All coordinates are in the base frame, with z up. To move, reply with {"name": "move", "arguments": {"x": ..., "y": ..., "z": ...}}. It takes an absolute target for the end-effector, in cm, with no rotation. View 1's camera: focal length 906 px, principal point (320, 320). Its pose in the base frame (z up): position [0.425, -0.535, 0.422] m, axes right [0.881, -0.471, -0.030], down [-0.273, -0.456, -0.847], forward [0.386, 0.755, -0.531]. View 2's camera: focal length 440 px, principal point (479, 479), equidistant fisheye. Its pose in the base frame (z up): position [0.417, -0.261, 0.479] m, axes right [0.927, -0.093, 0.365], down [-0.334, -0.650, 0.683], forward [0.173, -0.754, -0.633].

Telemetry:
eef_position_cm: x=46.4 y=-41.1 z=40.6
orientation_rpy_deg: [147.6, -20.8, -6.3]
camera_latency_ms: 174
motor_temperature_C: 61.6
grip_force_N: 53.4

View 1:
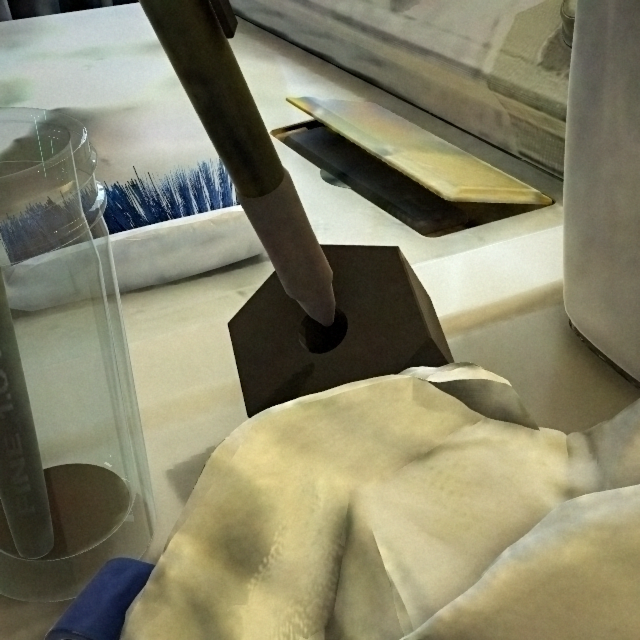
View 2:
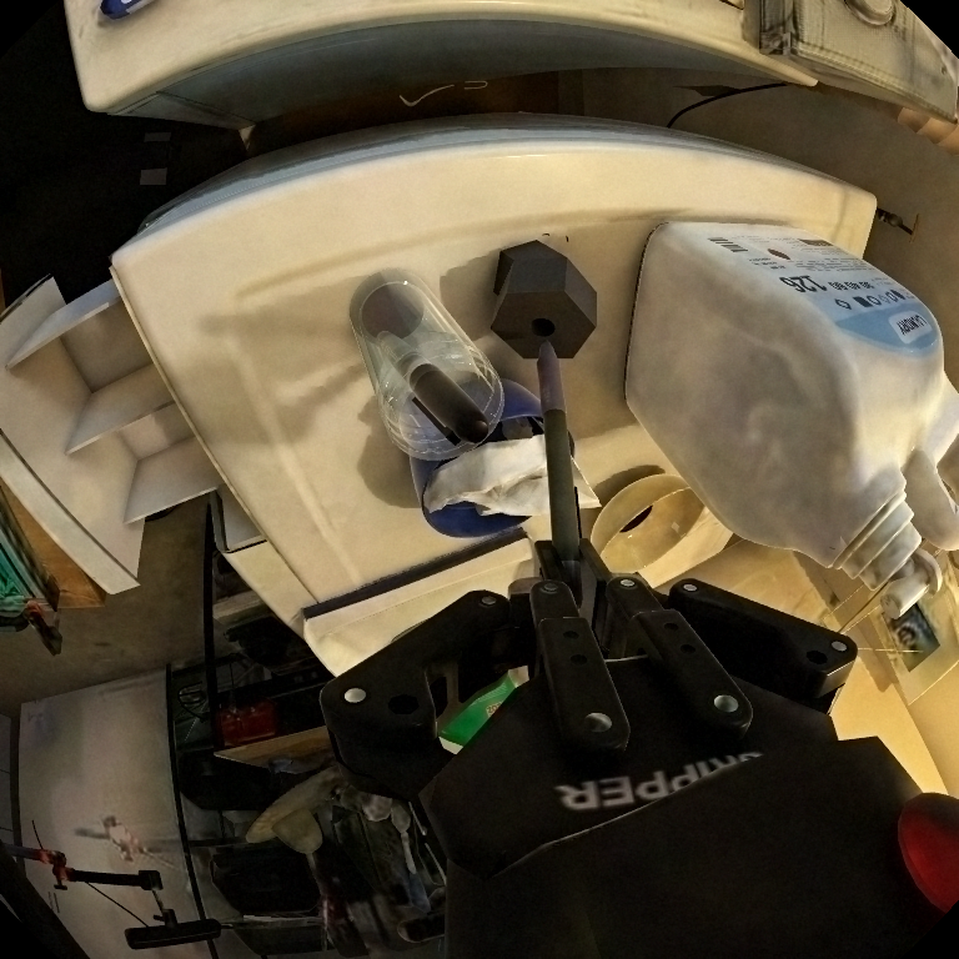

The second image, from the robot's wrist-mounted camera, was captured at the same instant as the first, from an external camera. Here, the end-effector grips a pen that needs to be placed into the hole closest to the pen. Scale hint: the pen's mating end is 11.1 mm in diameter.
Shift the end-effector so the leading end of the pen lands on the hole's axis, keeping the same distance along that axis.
{"name": "move", "arguments": {"x": 46.2, "y": -40.7, "z": 40.6}}
